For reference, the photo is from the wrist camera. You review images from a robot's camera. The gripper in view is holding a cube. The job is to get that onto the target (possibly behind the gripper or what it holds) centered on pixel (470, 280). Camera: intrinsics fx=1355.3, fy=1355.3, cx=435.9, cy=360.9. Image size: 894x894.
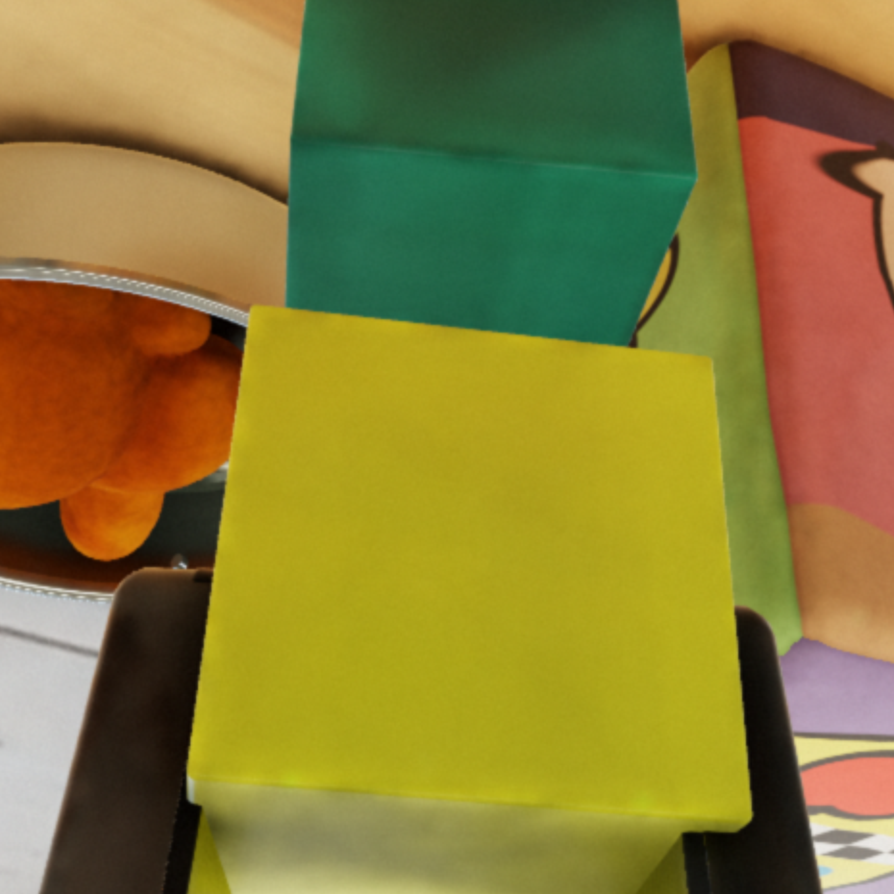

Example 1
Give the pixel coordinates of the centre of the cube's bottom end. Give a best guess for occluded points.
(448, 446)
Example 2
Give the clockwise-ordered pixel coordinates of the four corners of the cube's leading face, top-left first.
(250, 302), (714, 356), (596, 553), (237, 517)
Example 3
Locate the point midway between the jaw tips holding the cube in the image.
(442, 657)
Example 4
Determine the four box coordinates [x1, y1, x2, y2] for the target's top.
[280, 137, 703, 391]
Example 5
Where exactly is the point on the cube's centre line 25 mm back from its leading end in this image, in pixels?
(435, 808)
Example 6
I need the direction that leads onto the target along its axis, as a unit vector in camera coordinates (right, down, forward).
[0.02, -0.84, 0.55]
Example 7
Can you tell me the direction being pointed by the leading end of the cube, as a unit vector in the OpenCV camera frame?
[0.04, -0.84, 0.54]
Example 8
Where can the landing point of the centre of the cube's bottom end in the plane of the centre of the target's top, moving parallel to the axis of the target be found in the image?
(452, 251)
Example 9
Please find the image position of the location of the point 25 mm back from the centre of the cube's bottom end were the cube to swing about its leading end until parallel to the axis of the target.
(441, 807)
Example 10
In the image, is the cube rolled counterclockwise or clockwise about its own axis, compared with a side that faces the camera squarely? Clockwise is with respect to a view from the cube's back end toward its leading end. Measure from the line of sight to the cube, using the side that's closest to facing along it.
Clockwise
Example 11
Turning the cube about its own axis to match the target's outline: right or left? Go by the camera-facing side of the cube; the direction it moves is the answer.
Left
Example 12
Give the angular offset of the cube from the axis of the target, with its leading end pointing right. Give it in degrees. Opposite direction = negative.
1
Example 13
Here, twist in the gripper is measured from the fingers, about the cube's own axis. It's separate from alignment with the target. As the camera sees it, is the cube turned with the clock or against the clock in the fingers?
with
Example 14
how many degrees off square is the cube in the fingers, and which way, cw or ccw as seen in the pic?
6° cw
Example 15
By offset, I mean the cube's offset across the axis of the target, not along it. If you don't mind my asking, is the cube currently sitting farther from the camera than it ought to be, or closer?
closer
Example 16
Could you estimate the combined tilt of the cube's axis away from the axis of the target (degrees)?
1 deg
